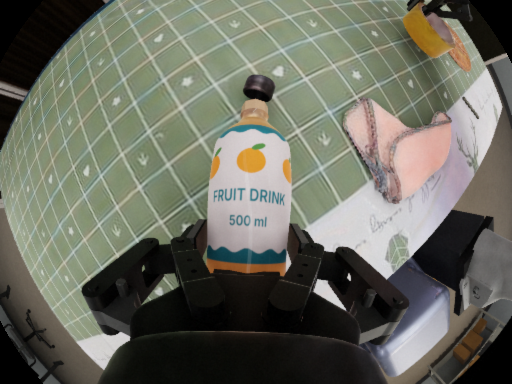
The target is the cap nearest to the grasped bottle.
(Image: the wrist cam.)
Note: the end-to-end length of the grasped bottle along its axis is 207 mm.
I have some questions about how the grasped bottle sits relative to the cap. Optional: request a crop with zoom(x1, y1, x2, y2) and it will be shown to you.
zoom(170, 50, 310, 190)
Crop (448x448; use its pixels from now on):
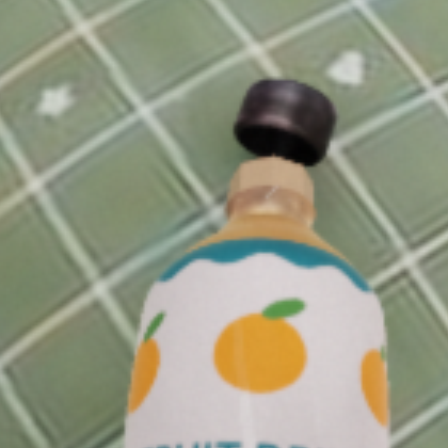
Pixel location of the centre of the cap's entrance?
[278, 147]
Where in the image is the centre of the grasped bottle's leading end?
[271, 182]
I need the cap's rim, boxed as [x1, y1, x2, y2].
[237, 125, 319, 166]
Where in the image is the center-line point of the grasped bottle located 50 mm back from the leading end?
[262, 331]
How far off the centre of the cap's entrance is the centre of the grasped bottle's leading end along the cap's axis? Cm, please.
1.32 cm
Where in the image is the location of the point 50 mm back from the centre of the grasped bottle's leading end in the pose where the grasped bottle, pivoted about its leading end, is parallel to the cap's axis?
[221, 340]
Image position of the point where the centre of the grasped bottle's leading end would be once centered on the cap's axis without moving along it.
[265, 184]
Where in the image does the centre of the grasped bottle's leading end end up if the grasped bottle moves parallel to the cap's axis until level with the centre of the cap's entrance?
[284, 145]
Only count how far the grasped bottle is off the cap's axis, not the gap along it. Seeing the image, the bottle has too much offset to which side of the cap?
The right
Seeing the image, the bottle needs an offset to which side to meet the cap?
The left
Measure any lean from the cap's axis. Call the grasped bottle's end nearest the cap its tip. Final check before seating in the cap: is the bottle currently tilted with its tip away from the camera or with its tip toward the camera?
It is tilted with its tip 20.1° away from the camera.
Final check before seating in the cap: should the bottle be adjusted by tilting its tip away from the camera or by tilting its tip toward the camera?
It should be adjusted by tilting its tip 20.1° toward the camera.
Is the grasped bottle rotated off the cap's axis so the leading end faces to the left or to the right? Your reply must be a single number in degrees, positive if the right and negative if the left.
-10.9
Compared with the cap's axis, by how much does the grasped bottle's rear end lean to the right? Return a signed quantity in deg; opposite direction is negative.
10.9
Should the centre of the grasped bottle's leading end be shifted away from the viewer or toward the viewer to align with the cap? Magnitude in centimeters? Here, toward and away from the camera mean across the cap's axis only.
Unclear from this view: somewhere between 0.20 cm toward and 0.90 cm away. I'd look again from closer, or from another side.
